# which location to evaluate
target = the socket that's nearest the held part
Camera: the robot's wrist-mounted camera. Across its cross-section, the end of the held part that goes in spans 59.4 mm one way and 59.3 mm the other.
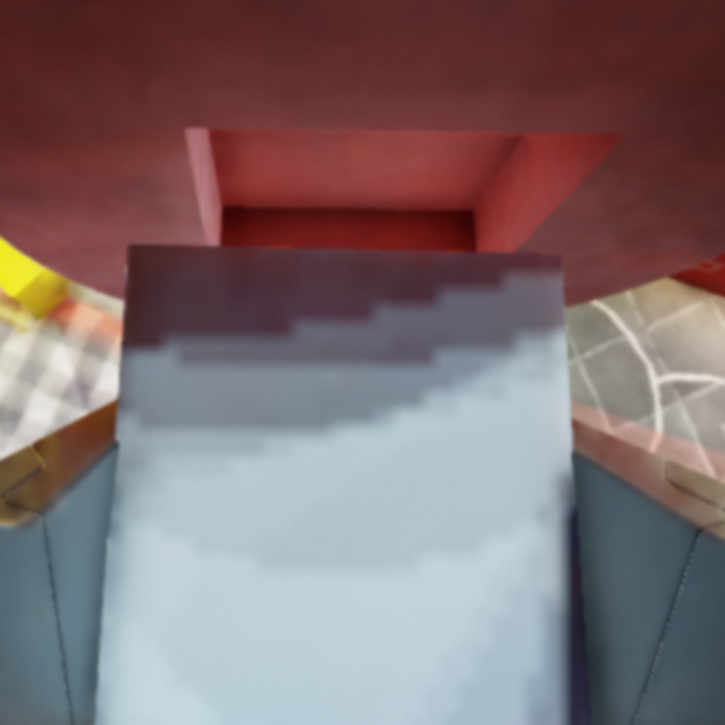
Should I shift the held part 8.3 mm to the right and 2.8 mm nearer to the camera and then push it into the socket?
Not yet. Swing the held part's rear end 6 degrees nearer to the camera, pivoting on its leading end. Then make that move, and guide it straight in.

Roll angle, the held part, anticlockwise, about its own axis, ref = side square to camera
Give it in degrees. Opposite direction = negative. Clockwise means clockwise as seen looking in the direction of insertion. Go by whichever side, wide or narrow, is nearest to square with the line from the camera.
-5

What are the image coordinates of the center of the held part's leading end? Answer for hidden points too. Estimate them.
[323, 297]

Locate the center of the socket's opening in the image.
[368, 228]

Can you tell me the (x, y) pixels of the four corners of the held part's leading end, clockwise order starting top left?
[122, 242], [565, 251], [441, 330], [184, 324]

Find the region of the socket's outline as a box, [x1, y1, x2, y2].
[180, 128, 630, 288]

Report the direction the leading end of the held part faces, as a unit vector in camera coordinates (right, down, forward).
[0.03, -0.99, 0.17]

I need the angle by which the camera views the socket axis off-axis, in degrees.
65 degrees

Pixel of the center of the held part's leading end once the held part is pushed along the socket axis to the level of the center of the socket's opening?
[322, 236]
